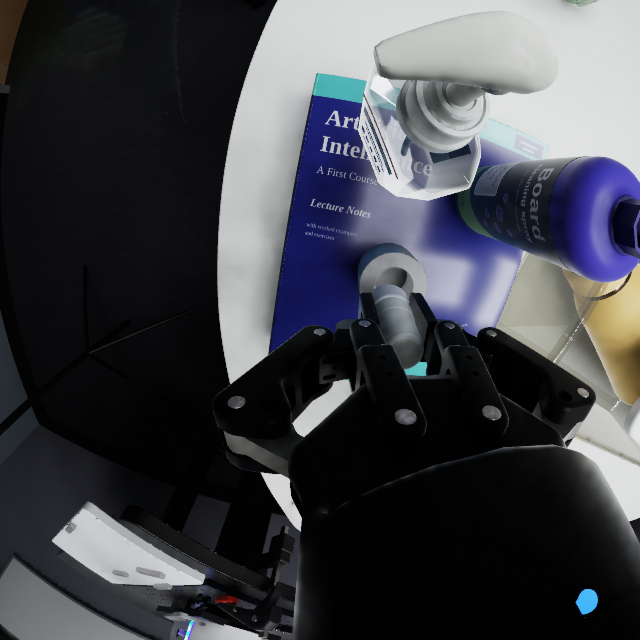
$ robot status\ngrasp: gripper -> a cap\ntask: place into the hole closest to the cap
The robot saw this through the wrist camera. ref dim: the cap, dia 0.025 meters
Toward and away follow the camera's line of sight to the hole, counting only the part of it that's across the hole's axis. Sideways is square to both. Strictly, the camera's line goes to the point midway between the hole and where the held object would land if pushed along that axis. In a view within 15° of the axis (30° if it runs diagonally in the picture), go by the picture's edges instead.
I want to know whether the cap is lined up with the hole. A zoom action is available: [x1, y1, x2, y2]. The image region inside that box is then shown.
[320, 250, 460, 390]
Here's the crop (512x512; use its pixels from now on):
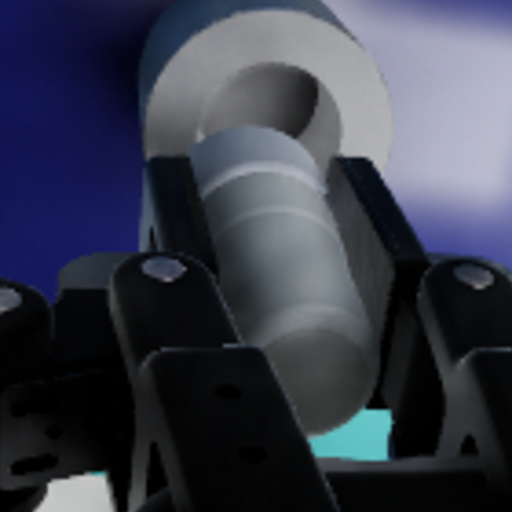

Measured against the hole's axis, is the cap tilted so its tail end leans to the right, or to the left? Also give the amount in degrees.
Right, 1°

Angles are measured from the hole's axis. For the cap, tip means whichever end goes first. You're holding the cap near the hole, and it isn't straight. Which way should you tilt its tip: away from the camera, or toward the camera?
away

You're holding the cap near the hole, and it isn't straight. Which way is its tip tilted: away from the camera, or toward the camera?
toward
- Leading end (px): [244, 198]
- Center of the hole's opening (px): [270, 134]
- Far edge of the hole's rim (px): [292, 199]
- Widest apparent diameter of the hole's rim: 147 px
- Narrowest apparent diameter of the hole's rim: 139 px
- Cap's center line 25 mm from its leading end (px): [271, 275]
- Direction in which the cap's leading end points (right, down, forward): [0.04, -0.46, 0.88]
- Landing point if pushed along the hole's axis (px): [229, 149]
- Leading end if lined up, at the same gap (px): [289, 182]
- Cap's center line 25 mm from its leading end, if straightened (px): [262, 264]
